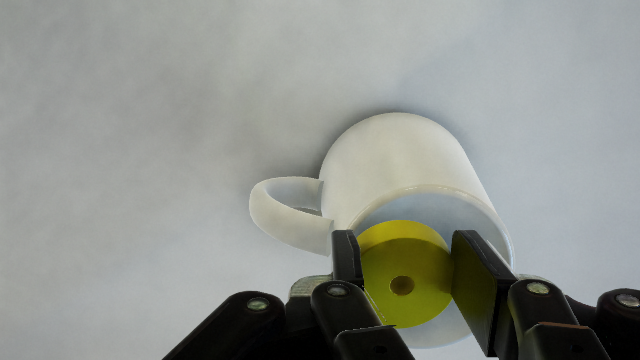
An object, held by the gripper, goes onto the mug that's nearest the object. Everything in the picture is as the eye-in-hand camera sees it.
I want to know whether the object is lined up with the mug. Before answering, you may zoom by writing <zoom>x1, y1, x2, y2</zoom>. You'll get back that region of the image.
<zoom>220, 30, 550, 360</zoom>
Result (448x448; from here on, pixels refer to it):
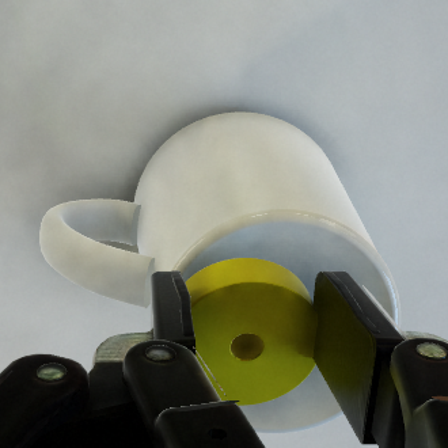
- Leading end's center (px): (239, 319)
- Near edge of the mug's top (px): (250, 236)

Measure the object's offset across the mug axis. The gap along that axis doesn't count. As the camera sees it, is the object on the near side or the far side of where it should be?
the near side

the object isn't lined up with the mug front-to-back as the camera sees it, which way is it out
forward, toward the camera
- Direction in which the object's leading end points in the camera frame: [-0.03, -0.45, 0.89]
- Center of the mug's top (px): (277, 326)
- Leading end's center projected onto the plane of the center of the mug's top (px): (235, 303)
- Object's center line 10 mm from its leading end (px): (246, 344)

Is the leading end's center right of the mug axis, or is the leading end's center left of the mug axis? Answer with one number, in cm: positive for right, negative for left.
-0.87

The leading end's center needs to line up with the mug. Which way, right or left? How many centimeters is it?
Right, 0.87 cm
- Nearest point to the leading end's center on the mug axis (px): (284, 344)
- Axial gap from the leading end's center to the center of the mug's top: 1.00 cm

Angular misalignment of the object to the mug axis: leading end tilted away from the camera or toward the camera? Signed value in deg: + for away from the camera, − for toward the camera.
-11

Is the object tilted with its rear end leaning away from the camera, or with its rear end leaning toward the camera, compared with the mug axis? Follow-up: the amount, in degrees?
Away, 11°
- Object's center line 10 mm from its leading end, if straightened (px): (244, 337)
